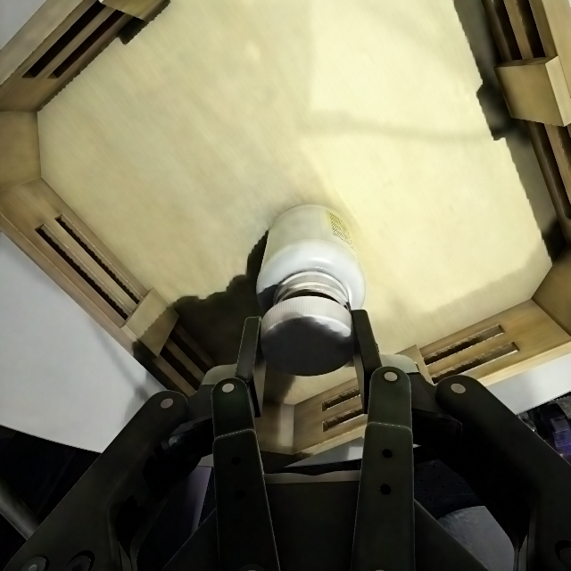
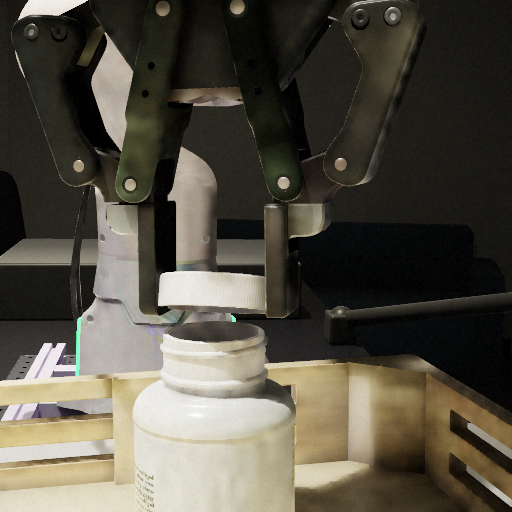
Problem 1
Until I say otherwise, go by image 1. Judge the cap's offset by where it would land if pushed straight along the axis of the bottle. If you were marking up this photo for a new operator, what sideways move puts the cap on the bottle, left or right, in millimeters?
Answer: Right, 2.1 mm
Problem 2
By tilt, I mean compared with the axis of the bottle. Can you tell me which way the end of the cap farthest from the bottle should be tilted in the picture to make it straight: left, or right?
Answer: Left
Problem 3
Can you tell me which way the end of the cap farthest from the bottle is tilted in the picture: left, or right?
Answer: Right
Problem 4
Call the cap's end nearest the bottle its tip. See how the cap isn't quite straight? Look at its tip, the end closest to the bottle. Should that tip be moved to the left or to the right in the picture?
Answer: Right
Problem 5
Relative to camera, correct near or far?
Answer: Far
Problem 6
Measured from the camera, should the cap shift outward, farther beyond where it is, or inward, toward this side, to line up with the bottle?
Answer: Outward
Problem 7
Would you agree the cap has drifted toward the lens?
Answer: Yes
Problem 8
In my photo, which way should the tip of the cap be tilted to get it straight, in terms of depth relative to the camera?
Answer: Away from the camera
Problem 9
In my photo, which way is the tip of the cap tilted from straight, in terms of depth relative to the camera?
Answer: Toward the camera
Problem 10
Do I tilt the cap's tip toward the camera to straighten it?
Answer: No.
